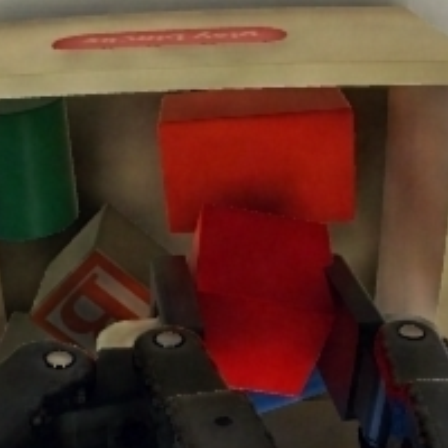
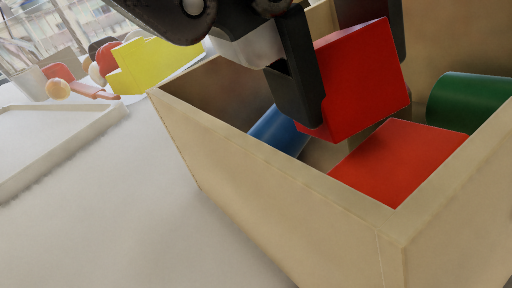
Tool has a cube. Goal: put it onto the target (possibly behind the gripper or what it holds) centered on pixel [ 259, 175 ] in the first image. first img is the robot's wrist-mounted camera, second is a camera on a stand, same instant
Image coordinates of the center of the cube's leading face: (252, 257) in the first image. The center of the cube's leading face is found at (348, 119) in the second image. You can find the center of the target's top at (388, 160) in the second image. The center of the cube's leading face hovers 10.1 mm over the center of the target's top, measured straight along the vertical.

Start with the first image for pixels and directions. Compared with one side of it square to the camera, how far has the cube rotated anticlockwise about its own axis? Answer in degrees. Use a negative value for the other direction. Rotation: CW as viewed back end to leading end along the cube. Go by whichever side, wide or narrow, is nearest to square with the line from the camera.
-13

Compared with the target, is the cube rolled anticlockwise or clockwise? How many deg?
Clockwise, 16°

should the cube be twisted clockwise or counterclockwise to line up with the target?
counterclockwise

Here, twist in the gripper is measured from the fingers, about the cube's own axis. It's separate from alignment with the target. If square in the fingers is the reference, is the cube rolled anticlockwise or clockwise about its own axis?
Clockwise

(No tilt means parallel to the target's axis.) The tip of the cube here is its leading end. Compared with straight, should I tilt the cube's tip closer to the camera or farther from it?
Farther from the camera.

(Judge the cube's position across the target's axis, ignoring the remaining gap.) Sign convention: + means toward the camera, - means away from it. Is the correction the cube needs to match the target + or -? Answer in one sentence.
The correction is +.

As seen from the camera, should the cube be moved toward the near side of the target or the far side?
near

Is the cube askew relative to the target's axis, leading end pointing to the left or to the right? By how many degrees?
Right, 5°

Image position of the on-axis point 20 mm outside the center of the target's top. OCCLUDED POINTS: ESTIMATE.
(266, 209)

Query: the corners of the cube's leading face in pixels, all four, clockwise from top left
(202, 200), (329, 222), (295, 308), (180, 289)

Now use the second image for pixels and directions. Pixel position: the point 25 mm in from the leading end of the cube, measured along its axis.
(326, 52)

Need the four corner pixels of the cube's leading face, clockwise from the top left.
(297, 131), (358, 99), (412, 104), (335, 145)

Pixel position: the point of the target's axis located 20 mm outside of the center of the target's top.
(383, 108)

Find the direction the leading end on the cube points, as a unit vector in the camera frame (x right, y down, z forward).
[0.39, 0.87, 0.29]

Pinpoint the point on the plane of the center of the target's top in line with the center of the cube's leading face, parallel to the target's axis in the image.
(352, 141)

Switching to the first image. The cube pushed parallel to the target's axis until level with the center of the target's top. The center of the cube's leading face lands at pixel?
(250, 238)

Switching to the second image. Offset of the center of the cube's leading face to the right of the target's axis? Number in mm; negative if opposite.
-11

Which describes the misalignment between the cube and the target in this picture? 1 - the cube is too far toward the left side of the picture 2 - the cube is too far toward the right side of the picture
1
